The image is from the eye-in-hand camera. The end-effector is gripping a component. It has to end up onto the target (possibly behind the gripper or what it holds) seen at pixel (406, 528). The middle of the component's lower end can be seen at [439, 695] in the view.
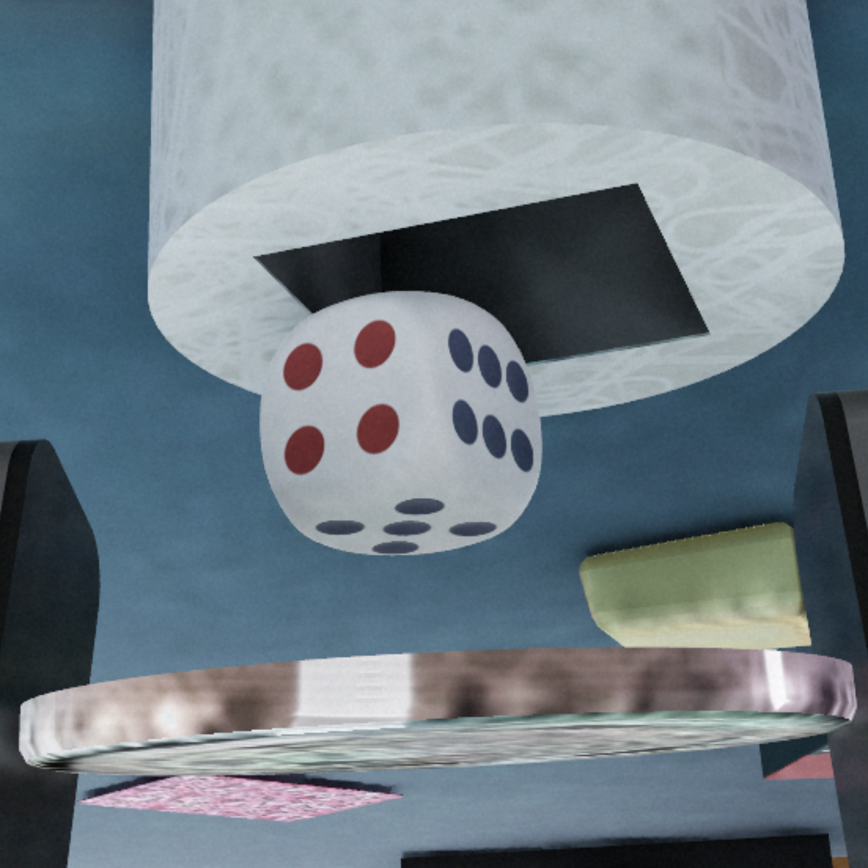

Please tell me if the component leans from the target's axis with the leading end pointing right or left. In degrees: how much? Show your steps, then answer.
Leading end at [439, 695]
10 mm back along its center line: [445, 836]
If it were straight, that would be at [446, 835]
The difference has a component of 0.8 px left
At about 14.0 px/mm, that's 0.8 / 14.0 = 0.1 mm
Its rear end leans asin(0.1 / 10) = 1° that way, so its leading end points right
So: Right, 1°
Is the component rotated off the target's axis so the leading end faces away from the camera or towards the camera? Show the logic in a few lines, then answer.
Leading end at [439, 695]
10 mm back along its center line: [445, 836]
If it were straight, that would be at [446, 835]
The difference has a component of 2.6 px away from the camera
At about 2.0 px/mm, that's 2.6 / 2.0 = 1.3 mm
Its rear end leans asin(1.3 / 10) = 7° that way, so its leading end points towards the camera
So: Towards
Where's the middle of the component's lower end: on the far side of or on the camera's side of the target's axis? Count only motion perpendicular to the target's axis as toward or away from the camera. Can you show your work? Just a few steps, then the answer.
Leading end at [439, 695], target at [406, 528]
Gap along the axis ≈ 15.0 mm
Pushed straight on, it lands at [430, 500]
Its miss has a component of 26.9 px towards the camera
Scale that way ≈ 3.91 px/mm
Offset = 26.9 / 3.91 = 6.9 mm
So: Camera's side
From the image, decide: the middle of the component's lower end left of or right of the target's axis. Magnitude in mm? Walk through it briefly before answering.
Leading end at [439, 695], target at [406, 528]
Gap along the axis ≈ 15.0 mm
Pushed straight on, it lands at [430, 500]
Its miss has a component of 24.9 px right
Scale that way ≈ 12.73 px/mm
Offset = 24.9 / 12.73 = 2.0 mm
So: Right, 2.0 mm
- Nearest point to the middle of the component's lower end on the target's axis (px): [414, 715]
